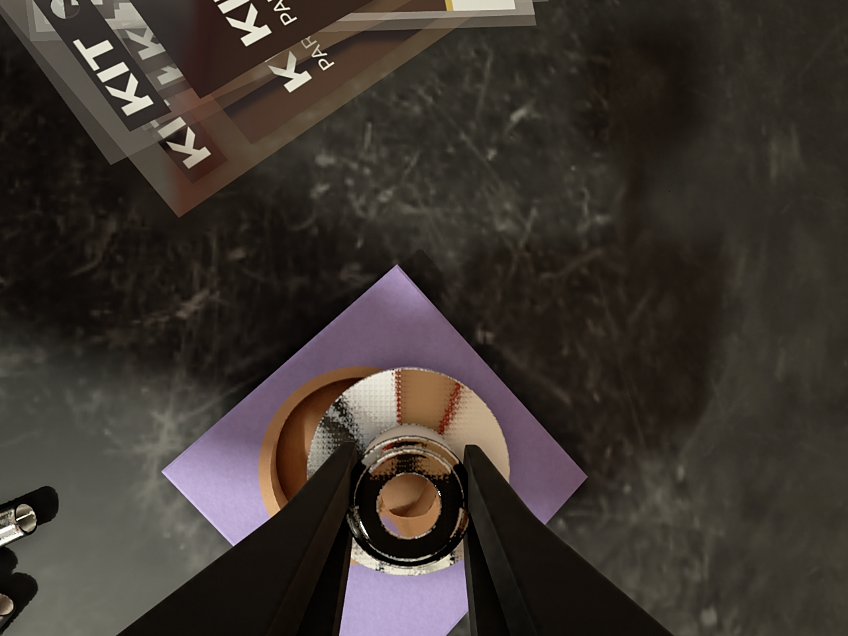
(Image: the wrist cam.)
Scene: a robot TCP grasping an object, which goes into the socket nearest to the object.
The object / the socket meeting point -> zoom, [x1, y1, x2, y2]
[240, 166, 710, 636]
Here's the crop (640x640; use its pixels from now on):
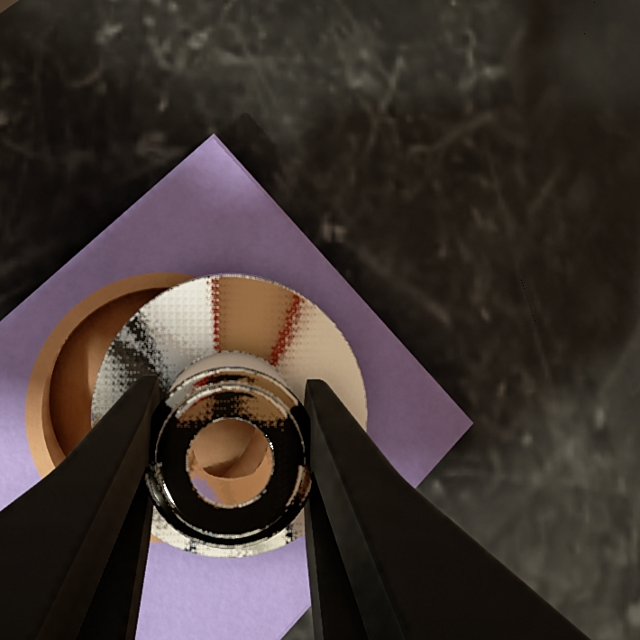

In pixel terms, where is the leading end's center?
(230, 405)

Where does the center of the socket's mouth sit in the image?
(162, 404)

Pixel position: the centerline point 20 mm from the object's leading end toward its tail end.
(229, 427)

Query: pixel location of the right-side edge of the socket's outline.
(276, 400)

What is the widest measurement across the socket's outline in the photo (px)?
243

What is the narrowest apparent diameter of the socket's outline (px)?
229

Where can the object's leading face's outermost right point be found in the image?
(361, 405)

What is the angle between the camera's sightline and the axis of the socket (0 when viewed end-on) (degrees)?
11

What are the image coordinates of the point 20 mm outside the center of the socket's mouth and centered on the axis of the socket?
(168, 422)

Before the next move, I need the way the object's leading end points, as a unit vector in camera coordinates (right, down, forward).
[-0.03, 0.10, 0.99]

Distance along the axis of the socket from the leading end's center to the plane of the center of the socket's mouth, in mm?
Unclear when looking along the axis: probably 12 to 30 mm. A side view would help.

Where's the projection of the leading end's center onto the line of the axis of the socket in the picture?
(169, 427)

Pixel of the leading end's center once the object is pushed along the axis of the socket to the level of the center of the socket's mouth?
(214, 386)

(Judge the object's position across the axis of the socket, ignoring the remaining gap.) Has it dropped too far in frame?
No

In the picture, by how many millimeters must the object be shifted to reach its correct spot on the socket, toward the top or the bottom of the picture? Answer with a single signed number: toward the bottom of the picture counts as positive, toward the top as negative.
+4 mm

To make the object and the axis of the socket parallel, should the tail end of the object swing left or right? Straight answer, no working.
Right

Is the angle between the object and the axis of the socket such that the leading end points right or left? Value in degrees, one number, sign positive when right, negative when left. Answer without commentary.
9

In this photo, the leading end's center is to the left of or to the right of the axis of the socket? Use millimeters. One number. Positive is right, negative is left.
13

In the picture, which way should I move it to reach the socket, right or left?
left
